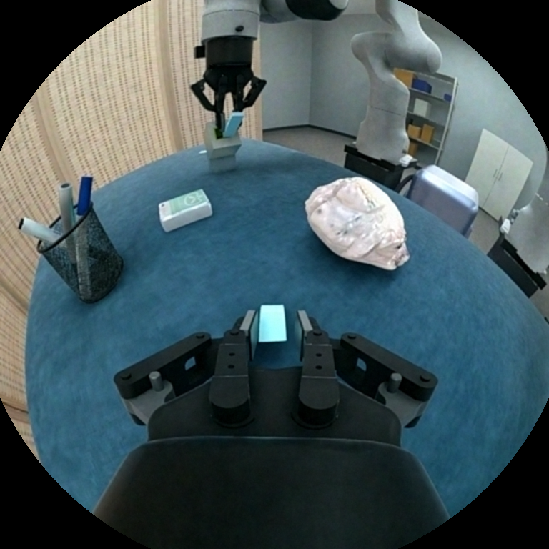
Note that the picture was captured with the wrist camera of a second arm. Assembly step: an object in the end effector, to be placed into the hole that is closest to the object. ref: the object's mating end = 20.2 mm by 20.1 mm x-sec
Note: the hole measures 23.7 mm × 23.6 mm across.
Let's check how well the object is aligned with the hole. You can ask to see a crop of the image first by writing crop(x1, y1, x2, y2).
crop(180, 60, 280, 160)
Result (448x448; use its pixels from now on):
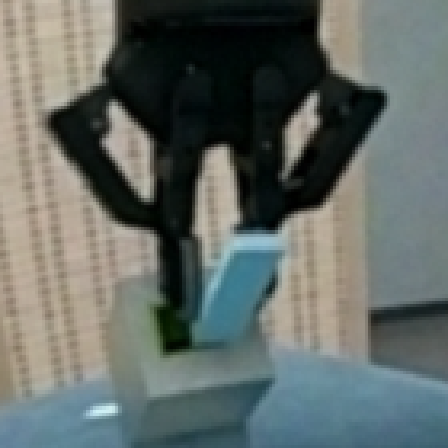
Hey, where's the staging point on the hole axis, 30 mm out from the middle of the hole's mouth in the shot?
[201, 293]
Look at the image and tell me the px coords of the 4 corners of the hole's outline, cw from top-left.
[153, 307], [207, 299], [219, 344], [164, 353]
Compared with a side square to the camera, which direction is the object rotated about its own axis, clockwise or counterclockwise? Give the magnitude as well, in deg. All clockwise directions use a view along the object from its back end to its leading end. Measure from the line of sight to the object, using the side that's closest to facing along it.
26.0° counterclockwise
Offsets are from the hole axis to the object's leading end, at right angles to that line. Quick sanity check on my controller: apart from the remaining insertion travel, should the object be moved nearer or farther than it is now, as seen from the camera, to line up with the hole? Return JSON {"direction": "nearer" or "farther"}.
{"direction": "nearer"}
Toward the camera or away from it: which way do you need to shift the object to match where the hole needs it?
Toward
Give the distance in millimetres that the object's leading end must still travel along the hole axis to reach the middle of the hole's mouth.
Unclear from this far: roughly 0 to 15 mm. A closer look would help.
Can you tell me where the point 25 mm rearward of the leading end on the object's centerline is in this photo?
[227, 298]
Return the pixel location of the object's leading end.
[213, 325]
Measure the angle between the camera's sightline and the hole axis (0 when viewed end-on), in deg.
29.2
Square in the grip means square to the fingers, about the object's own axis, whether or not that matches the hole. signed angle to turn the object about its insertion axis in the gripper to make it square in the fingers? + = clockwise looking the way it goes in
-8.7°
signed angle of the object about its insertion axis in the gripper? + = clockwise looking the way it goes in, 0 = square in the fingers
+8.7°
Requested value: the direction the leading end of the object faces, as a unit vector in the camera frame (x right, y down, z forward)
[-0.41, -0.17, 0.90]
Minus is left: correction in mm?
-10.6 mm
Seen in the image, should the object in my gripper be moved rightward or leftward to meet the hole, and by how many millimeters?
Leftward, 10.6 mm
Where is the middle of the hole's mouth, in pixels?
[186, 326]
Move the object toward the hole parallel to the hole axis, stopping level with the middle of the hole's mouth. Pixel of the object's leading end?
[213, 326]
